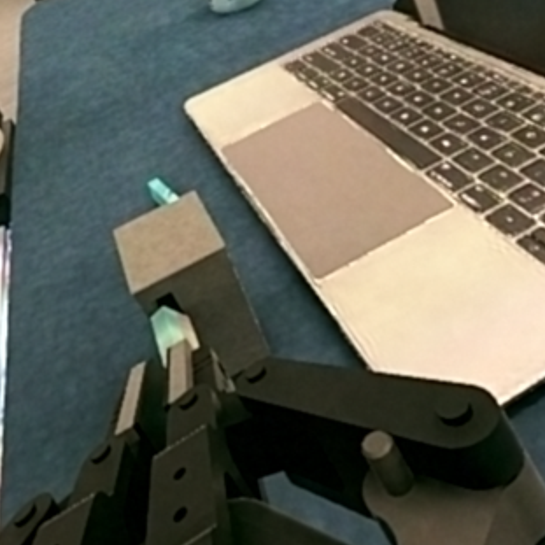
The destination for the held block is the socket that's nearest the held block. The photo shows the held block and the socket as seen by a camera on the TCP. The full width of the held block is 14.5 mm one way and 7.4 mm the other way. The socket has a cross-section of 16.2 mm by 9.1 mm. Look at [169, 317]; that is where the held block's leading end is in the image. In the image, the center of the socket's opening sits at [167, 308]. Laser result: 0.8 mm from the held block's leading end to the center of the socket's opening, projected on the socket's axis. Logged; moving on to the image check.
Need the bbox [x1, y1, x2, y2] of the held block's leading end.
[150, 305, 188, 328]
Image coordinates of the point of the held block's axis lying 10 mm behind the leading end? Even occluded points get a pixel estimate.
[176, 337]
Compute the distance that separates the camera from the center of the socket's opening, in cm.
19.6 cm
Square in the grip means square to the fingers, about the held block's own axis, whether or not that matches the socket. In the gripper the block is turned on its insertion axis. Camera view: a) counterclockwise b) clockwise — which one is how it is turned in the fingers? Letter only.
a
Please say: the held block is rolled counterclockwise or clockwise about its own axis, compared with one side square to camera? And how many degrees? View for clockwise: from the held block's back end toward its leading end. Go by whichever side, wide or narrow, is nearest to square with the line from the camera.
35 degrees counterclockwise
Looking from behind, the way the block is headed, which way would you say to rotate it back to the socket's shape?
Clockwise.
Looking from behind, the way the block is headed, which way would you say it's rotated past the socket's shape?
Counterclockwise.
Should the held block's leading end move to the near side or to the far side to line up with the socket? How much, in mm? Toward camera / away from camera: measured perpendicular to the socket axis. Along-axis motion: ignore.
4 mm to the near side
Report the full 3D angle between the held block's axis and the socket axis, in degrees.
2
